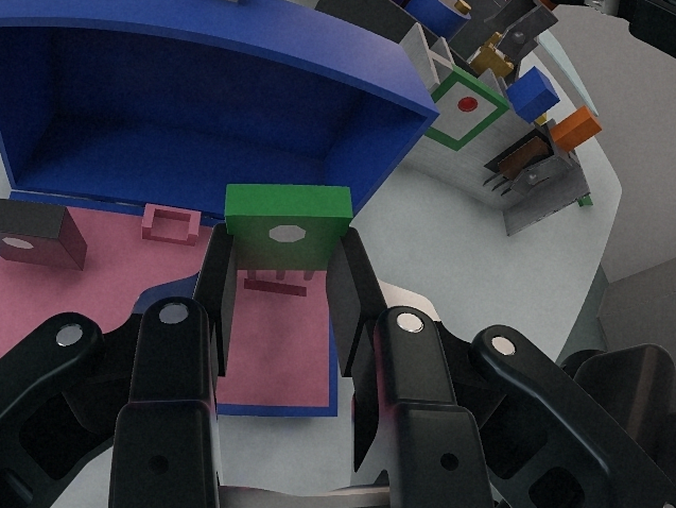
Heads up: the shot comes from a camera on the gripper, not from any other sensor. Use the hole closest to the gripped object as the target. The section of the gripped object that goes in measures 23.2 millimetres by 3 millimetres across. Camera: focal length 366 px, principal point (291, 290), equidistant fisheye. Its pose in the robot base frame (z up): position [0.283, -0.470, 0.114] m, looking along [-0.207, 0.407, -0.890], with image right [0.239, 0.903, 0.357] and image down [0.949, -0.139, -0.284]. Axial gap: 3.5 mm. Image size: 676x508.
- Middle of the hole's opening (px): (276, 287)
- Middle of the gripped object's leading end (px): (279, 279)
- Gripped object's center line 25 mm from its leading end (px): (283, 251)
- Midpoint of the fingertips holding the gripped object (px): (283, 252)
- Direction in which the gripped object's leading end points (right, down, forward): [-0.07, 0.32, 0.94]
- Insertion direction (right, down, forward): [-0.36, 0.28, 0.89]
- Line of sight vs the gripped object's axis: 21°
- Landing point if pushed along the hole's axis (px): (276, 282)
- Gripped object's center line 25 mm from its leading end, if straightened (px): (306, 254)

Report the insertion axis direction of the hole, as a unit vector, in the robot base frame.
[0.00, 0.00, -1.00]

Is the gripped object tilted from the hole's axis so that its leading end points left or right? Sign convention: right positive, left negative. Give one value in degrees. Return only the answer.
17

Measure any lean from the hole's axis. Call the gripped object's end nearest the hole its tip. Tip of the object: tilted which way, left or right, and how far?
17° to the right

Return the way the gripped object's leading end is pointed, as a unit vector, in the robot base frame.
[0.09, 0.27, -0.96]

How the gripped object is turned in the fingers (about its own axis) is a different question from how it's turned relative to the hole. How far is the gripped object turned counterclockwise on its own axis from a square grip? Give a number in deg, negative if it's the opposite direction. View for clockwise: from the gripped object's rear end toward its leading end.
2

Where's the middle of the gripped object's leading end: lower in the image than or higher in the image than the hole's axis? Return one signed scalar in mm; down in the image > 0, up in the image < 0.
-2.2

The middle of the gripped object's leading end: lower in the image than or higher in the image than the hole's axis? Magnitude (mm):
Higher, 2.2 mm

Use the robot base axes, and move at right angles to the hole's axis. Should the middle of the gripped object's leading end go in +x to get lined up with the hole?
Yes

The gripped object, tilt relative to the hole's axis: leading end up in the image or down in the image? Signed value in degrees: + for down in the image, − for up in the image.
1

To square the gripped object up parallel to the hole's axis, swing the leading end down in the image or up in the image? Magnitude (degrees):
Up, 1°

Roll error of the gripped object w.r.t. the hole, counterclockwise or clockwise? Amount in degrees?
Counterclockwise, 2°

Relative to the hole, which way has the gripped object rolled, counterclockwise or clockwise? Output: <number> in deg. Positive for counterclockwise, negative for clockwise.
2

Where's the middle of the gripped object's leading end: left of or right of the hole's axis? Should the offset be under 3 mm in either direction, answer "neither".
neither
